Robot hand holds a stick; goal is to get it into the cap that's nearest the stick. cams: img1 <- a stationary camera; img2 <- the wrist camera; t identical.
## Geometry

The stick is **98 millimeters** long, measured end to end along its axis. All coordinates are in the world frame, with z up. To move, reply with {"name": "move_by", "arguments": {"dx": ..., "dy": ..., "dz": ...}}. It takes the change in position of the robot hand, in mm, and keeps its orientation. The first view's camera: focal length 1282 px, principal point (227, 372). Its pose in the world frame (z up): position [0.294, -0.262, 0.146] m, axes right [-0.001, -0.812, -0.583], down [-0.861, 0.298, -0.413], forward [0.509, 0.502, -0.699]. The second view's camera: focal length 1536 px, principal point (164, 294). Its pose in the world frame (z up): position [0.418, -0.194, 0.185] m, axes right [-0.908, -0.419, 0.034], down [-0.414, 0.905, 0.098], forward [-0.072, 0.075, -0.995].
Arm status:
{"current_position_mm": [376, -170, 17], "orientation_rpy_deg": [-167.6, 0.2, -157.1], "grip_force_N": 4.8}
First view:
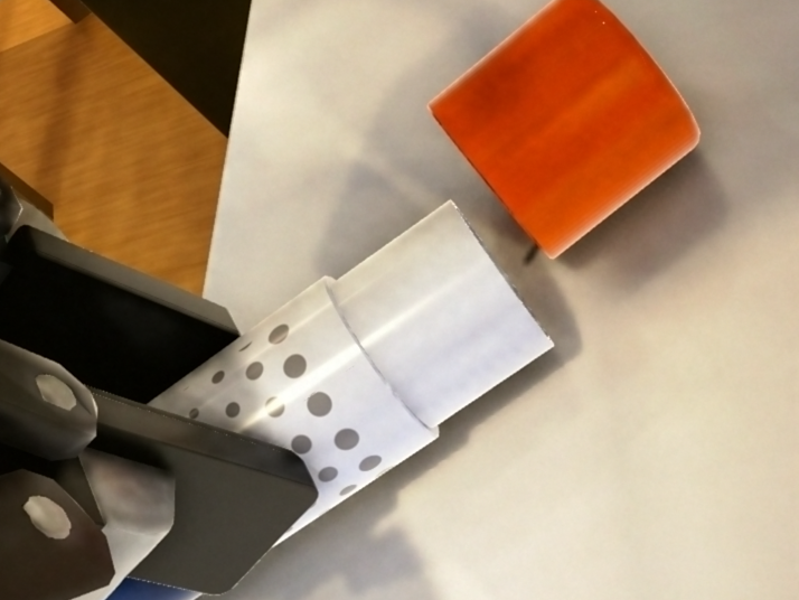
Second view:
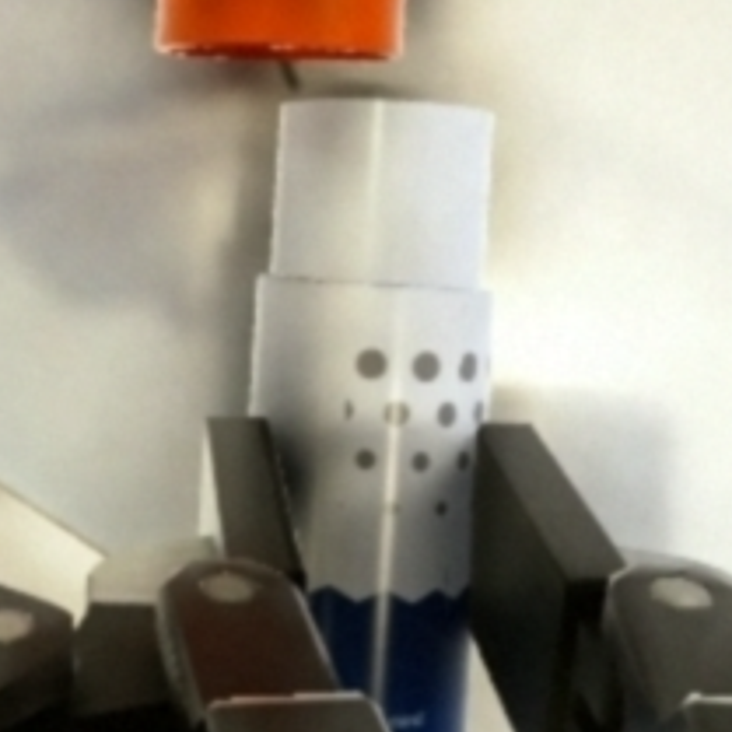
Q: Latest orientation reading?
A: [-167.6, 0.2, -157.1]
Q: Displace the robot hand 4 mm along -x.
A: {"name": "move_by", "arguments": {"dx": -4, "dy": 0, "dz": 0}}
